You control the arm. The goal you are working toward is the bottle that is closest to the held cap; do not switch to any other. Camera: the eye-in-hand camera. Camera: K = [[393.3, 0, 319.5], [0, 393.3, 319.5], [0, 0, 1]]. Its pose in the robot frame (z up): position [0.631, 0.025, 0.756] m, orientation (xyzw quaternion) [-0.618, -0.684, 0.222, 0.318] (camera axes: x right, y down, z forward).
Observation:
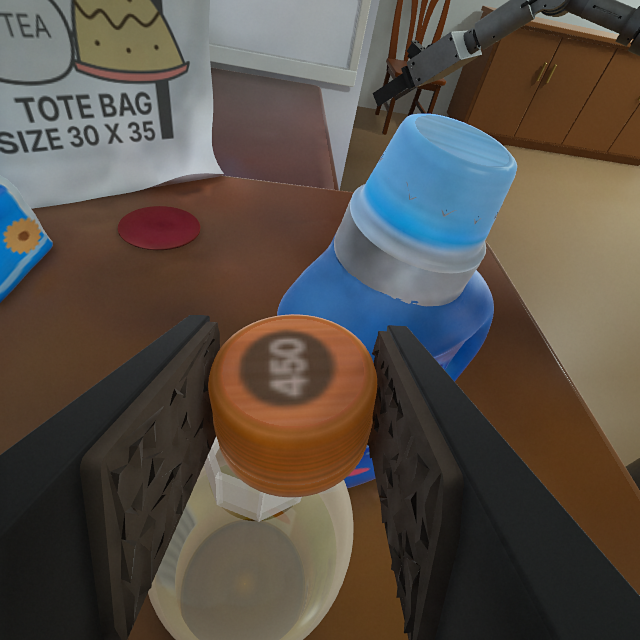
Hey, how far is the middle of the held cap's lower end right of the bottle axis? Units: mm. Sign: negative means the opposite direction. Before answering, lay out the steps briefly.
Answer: Bottom at (294, 423), bottle at (263, 433)
Gap along the axis ≈ 5.1 mm
Pushed straight on, it lands at (291, 435)
Its miss has a component of 28.1 px right
Scale that way ≈ 4.52 px/mm
Offset = 28.1 / 4.52 = 6.2 mm
Answer: 6.2

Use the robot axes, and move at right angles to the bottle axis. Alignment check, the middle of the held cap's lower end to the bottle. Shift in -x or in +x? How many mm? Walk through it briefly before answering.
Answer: Move right ≈ -6.2 mm, along [0.05, 1.00, 0.00]
Move away from the camera ≈ -0.7 mm, along [-1.00, 0.05, 0.00]
x: -6.2 × 0.05 + -0.7 × -1.0 = 0.4 mm
Answer: 0.4 mm +x

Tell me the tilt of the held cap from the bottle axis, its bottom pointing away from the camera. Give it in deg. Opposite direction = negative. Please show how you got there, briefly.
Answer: If it were straight, the held cap would be seen about 30° from end-on
It's seen about 33° from end-on
Its rear end leans 33 - 30 = 3° away from the camera, so its bottom points toward the camera
Answer: -3

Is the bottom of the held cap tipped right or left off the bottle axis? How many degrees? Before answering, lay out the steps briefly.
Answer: Bottom at (294, 423)
10 mm back along its center line: (294, 395)
If it were straight, that would be at (300, 397)
The difference has a component of 6.4 px left
At about 5.09 px/mm, that's 6.4 / 5.09 = 1.3 mm
Its rear end leans asin(1.3 / 10) = 7° that way, so its bottom points right
Answer: 7 deg right

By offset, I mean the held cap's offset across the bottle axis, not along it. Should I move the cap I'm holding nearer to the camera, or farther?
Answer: I should move it nearer.

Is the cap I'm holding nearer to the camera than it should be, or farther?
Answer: It's farther than it should be.

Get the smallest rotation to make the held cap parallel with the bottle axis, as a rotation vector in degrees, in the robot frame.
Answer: [-7, 3, 0]

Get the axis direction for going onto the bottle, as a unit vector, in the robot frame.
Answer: [0.00, 0.00, -1.00]

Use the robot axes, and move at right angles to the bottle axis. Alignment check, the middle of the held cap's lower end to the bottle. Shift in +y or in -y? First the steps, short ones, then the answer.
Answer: Move right ≈ -6.2 mm, along [0.05, 1.00, 0.00]
Move away from the camera ≈ -0.7 mm, along [-1.00, 0.05, 0.00]
y: -6.2 × 1.0 + -0.7 × 0.05 = -6.2 mm
Answer: -y

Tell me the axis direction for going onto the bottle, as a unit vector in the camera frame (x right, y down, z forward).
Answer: [-0.16, 0.70, 0.70]

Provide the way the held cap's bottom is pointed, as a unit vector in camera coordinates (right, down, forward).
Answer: [-0.04, 0.74, 0.67]
